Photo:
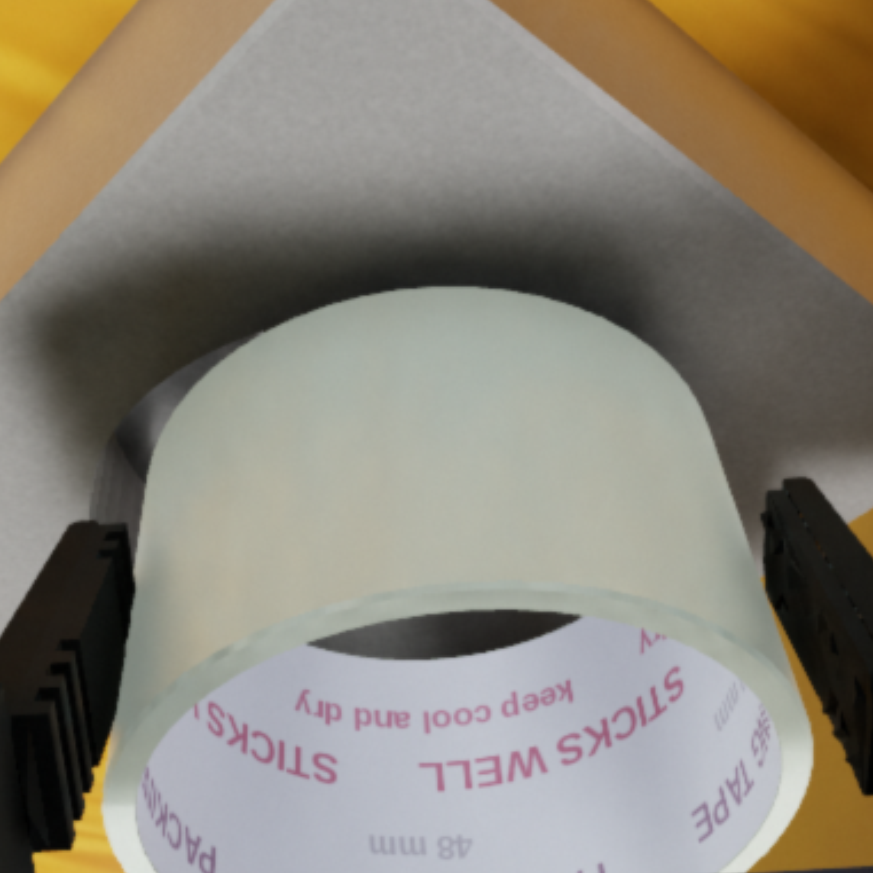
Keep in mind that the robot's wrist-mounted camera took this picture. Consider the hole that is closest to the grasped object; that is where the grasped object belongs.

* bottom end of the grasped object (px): (433, 503)
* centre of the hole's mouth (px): (381, 520)
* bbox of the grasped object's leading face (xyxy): [146, 285, 713, 673]
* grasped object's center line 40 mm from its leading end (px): (456, 751)
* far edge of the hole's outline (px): (395, 677)
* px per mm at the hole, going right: 6.4
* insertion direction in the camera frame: [-0.07, -0.63, 0.78]
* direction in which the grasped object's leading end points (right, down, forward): [-0.07, -0.58, 0.81]
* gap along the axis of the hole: 5 mm
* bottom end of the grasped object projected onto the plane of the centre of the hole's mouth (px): (430, 478)
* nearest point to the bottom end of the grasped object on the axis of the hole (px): (382, 545)

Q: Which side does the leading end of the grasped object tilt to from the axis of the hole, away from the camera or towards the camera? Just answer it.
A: away

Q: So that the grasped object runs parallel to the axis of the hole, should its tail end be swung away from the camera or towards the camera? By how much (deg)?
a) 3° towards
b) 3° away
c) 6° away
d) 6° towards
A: b

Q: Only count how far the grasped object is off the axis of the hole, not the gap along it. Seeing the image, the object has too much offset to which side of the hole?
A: The right

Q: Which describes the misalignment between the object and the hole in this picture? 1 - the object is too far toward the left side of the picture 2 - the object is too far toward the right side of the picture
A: 2

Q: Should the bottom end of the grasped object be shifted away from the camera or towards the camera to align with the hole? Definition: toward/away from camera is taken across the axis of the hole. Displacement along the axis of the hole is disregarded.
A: away

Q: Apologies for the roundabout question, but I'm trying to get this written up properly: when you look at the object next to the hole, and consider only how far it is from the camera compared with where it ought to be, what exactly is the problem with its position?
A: It's too close to the camera
